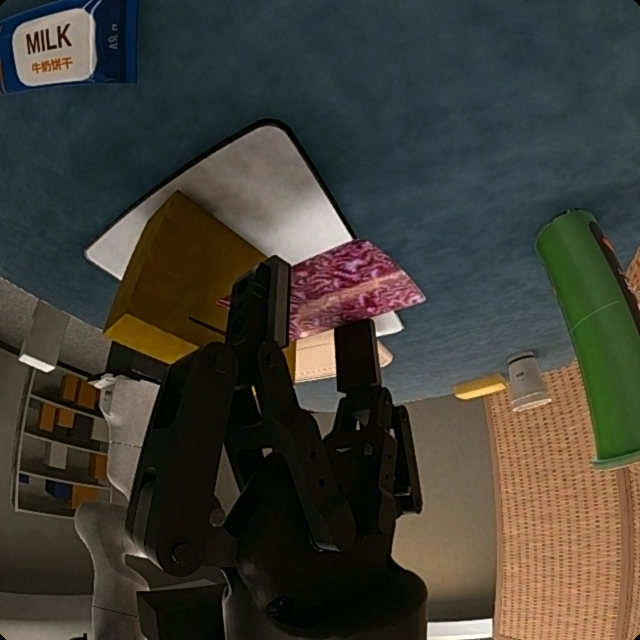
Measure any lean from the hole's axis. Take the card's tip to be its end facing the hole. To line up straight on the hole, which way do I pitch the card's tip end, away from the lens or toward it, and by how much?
Toward the lens, 6°
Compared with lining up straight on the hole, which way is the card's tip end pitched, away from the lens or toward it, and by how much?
Away from the lens, 6°
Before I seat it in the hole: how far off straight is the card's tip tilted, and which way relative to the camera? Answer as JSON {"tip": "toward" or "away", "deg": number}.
{"tip": "away", "deg": 6}
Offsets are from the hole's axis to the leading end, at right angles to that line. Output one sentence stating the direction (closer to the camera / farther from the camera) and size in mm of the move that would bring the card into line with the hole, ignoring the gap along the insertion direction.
Move it 2.9 mm farther from the camera.
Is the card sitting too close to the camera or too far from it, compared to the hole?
Too close
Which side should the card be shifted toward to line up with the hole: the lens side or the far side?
the far side
